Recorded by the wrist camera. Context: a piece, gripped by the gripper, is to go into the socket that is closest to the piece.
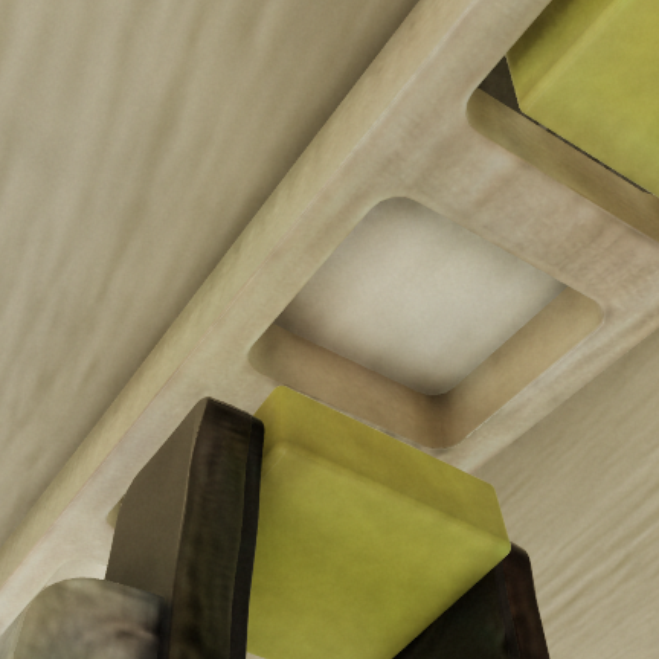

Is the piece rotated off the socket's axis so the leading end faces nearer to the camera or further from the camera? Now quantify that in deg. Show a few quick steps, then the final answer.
Leading end at [317, 515]
10 mm back along its center line: [322, 579]
If it were straight, that would be at [317, 587]
The difference has a component of 6.8 px nearer to the camera
At about 4.63 px/mm, that's 6.8 / 4.63 = 1.5 mm
Its tail end leans asin(1.5 / 10) = 9° that way, so its leading end points further from the camera
=> Further, 9°

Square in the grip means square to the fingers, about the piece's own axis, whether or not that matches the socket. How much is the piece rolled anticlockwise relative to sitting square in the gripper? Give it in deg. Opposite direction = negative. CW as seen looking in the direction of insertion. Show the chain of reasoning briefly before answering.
Across its leading end, its midline runs from [206, 467] to [419, 558]
Square in the fingers, that would run from [207, 466] to [418, 559]
So it's rolled about 0°
=> 0
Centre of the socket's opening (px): [420, 339]
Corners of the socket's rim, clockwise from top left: [390, 187], [618, 313], [443, 455], [235, 363]
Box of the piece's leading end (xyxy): [144, 377, 497, 625]
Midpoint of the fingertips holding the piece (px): [327, 508]
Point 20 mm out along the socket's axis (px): [432, 448]
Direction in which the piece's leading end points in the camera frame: [-0.03, -0.59, 0.81]
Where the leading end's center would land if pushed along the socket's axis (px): [318, 339]
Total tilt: 9°
